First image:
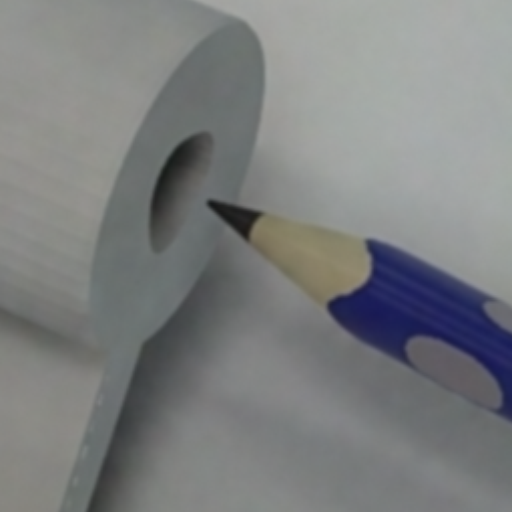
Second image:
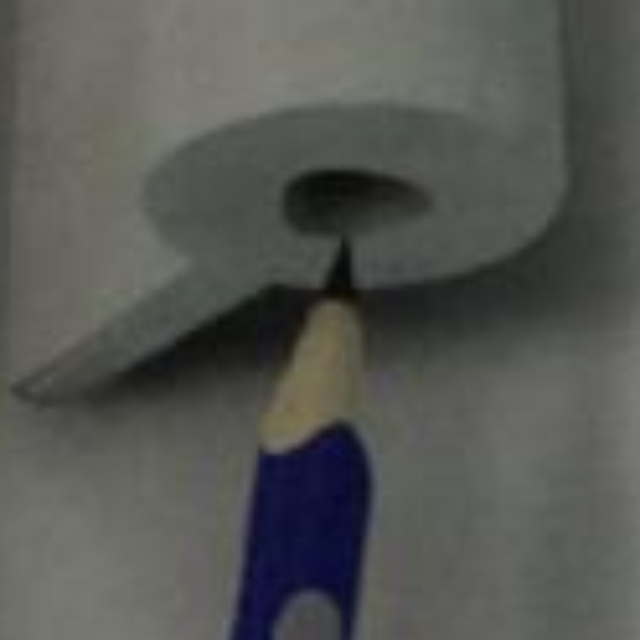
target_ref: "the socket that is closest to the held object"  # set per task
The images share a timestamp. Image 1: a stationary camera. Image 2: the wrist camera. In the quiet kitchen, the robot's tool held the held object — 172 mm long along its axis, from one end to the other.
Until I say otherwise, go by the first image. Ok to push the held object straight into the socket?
No. Swing the held object's rear end 4.4° up in the image and 8.3° farther from the camera, pivoting on its leading end. Then guide it straight in.
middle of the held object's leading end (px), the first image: [208, 202]
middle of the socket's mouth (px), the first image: [178, 189]
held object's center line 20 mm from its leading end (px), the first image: [430, 320]
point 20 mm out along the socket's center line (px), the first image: [421, 292]
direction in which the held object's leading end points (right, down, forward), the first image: [-0.75, -0.43, 0.50]
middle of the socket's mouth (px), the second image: [351, 203]
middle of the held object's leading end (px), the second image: [346, 240]
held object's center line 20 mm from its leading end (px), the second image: [300, 544]
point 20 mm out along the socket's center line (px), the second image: [357, 512]
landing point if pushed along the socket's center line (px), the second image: [345, 201]
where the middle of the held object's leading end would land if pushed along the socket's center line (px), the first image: [176, 188]

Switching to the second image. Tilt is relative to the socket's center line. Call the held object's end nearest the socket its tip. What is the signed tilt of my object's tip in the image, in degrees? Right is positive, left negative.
8.6°

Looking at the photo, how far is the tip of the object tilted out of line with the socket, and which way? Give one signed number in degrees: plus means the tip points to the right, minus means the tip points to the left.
8.6°

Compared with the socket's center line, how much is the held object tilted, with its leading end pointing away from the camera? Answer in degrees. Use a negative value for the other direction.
3.7

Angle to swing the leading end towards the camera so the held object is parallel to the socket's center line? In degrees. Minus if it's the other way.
3.7
